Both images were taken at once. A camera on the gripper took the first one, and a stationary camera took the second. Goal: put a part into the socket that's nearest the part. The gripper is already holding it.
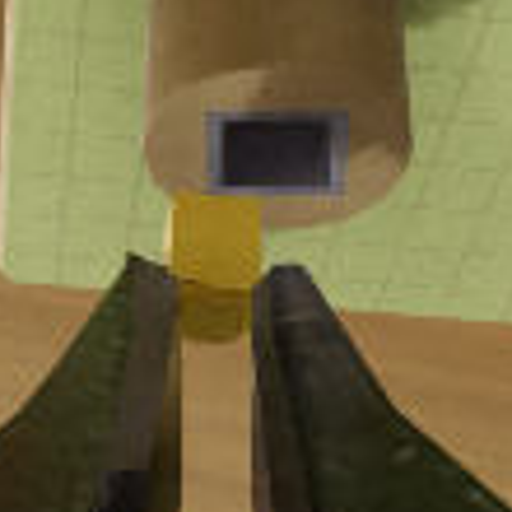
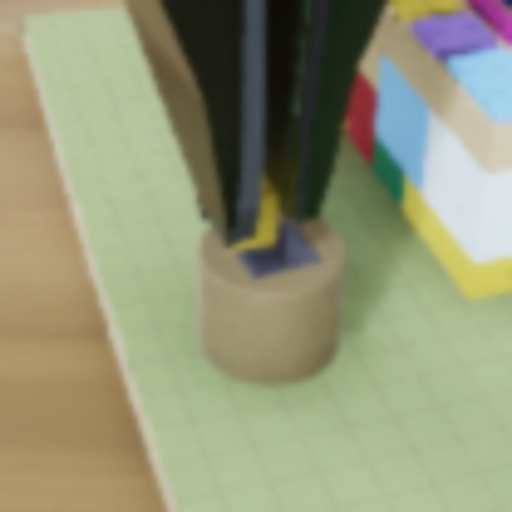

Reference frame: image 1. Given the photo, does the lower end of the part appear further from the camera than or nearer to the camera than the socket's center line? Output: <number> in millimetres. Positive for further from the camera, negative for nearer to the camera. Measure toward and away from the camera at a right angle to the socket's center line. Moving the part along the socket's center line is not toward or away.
2.0
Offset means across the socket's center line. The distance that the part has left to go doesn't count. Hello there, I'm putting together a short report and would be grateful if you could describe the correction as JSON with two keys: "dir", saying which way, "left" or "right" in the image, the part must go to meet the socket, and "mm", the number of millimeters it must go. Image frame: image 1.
{"dir": "right", "mm": 6.0}
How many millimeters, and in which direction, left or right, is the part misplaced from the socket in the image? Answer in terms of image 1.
6.0 mm, left
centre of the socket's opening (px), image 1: [276, 154]
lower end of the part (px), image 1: [210, 220]
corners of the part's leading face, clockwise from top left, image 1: [173, 191], [260, 199], [246, 249], [162, 241]
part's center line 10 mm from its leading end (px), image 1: [209, 313]
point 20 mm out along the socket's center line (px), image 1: [279, 342]
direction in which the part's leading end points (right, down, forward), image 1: [0.02, -0.76, 0.65]
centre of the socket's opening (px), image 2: [272, 248]
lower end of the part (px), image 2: [246, 234]
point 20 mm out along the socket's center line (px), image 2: [277, 148]
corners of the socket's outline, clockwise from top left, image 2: [232, 238], [286, 225], [313, 258], [258, 273]
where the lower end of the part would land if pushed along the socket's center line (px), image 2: [245, 263]
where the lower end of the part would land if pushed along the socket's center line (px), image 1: [211, 167]
